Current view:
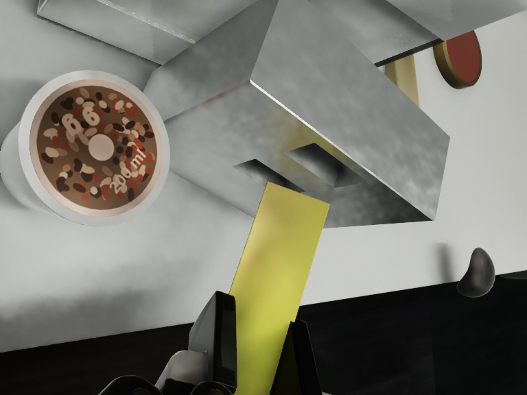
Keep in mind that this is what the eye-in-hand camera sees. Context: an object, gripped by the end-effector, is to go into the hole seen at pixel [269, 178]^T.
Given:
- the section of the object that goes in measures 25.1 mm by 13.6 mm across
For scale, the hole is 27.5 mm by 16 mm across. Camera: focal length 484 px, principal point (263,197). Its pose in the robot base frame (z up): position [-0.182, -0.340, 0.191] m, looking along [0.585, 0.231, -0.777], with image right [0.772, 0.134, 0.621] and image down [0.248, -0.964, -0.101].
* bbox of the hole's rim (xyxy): [230, 158, 307, 196]
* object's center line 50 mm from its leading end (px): (254,324)
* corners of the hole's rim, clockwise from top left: (230,165), (255,158), (307,192), (280,196)

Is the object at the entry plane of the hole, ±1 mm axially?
no
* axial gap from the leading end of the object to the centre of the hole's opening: 4.6 mm
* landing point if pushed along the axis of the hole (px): (300,183)

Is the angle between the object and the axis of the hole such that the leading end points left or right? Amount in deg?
right, 1°

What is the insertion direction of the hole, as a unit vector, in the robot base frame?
[0.20, 0.98, 0.00]

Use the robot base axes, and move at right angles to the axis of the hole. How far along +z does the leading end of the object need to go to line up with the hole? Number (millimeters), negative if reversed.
-10.9

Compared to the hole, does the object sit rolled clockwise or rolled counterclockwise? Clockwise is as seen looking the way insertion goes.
counterclockwise

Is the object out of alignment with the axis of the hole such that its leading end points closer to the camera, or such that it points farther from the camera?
closer

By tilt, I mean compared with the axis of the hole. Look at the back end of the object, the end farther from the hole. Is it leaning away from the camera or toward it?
Away

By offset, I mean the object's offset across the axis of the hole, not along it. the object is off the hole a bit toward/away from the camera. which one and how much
toward, 4.8 mm

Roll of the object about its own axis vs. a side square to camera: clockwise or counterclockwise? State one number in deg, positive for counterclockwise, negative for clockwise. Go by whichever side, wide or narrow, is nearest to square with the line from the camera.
-7

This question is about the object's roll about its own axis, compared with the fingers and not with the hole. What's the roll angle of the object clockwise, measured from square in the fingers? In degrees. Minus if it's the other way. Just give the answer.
-15

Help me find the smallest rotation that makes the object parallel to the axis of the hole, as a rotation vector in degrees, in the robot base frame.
[-5, 1, -2]
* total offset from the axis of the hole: 12.9 mm
